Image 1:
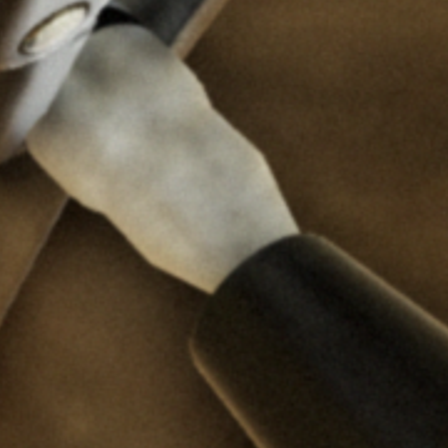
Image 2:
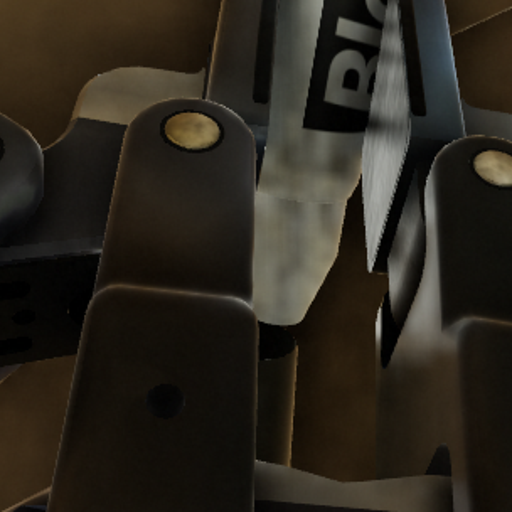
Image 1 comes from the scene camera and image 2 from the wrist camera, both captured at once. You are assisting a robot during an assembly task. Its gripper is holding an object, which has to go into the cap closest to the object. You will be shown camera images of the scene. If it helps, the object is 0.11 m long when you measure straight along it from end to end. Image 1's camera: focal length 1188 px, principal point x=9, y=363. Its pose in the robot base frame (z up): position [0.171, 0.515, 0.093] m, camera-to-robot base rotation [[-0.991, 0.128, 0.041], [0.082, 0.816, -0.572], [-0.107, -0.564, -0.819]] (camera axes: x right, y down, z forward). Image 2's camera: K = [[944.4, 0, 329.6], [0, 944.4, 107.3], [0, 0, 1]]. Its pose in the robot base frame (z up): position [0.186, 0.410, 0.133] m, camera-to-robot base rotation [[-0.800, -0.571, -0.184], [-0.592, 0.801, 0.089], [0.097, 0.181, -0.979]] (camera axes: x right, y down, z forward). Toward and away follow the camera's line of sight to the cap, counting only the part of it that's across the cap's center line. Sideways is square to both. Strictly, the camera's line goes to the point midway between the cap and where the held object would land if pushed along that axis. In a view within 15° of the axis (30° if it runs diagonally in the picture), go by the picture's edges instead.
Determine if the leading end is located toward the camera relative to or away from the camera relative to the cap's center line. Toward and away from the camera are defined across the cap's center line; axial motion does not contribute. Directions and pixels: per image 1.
away

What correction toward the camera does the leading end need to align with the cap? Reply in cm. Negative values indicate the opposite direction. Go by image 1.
0.40

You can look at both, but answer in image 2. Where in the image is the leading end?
x=274, y=313

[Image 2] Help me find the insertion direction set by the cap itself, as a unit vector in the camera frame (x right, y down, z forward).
[-0.15, 0.98, 0.16]

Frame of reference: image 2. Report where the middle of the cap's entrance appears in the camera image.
x=243, y=338

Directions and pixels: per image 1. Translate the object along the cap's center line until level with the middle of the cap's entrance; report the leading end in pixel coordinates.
x=295, y=298

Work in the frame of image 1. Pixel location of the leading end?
x=271, y=275

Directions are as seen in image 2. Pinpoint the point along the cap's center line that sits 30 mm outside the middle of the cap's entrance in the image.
x=274, y=127

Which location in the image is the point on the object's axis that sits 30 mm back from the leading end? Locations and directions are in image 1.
x=87, y=91

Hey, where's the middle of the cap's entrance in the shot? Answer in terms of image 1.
x=260, y=303

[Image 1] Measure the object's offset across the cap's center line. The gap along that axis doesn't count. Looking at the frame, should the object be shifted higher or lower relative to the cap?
Lower

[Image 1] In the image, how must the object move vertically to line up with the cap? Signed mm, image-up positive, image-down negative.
-2.4 mm

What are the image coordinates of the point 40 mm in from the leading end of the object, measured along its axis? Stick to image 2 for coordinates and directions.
x=322, y=33

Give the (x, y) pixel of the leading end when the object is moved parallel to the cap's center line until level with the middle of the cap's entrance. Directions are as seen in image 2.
x=271, y=334

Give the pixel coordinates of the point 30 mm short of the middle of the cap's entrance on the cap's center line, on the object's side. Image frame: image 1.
x=67, y=114

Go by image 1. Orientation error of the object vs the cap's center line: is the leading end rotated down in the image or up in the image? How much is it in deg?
down, 1 degree

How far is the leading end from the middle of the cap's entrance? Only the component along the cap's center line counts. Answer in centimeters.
0.32 cm
